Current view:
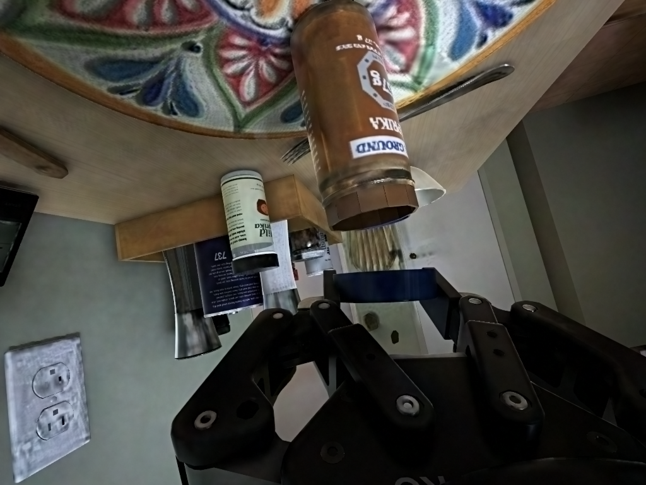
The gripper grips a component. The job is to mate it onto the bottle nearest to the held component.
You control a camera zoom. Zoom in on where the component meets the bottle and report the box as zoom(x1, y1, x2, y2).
zoom(300, 170, 460, 330)
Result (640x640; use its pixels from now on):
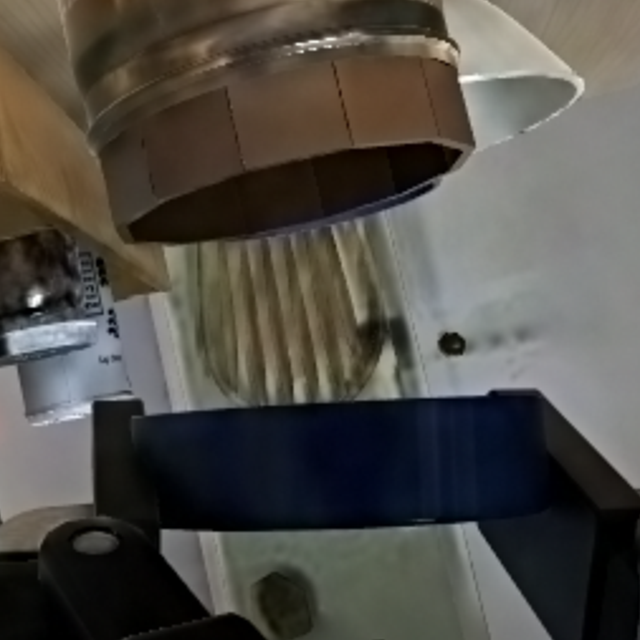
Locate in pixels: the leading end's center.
(330, 407)
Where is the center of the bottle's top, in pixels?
(291, 200)
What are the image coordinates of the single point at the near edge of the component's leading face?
(329, 402)
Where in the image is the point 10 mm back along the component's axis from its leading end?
(336, 487)
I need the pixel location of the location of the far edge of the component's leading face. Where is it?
(331, 412)
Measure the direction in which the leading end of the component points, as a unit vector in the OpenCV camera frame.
[-0.05, -0.99, 0.13]
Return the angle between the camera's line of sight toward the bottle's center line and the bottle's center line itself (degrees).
80
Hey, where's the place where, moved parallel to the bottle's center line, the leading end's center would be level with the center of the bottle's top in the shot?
(285, 211)
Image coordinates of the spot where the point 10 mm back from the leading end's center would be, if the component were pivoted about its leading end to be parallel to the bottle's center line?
(348, 485)
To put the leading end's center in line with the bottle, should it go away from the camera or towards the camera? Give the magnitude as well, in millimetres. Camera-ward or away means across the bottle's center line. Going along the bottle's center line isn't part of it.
8 mm towards
